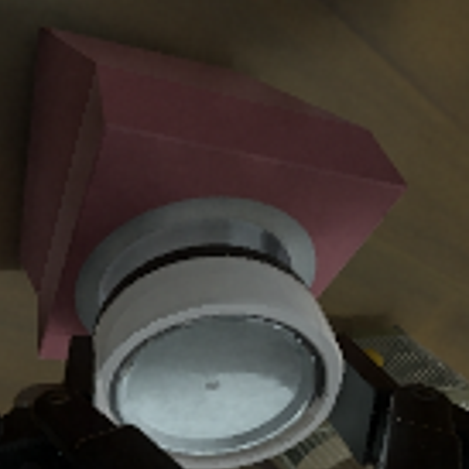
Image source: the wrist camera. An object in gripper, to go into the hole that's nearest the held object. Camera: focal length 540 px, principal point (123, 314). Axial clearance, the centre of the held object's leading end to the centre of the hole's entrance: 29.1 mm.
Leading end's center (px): (202, 335)
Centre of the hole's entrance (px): (194, 293)
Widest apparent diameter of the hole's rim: 198 px
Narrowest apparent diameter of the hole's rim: 127 px
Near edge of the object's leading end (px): (181, 245)
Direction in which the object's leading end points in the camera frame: [-0.03, -0.64, 0.77]
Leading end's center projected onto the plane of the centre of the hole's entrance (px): (187, 270)
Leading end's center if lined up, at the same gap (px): (210, 356)

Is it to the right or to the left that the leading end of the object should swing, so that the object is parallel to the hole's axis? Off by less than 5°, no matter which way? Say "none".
none

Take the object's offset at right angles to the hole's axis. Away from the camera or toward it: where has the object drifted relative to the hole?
Toward it

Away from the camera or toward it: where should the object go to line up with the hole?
Away from it

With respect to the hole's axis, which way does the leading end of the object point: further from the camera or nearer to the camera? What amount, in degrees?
Further, 11°

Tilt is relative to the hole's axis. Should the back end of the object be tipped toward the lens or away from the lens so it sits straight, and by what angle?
Away from the lens, 11°
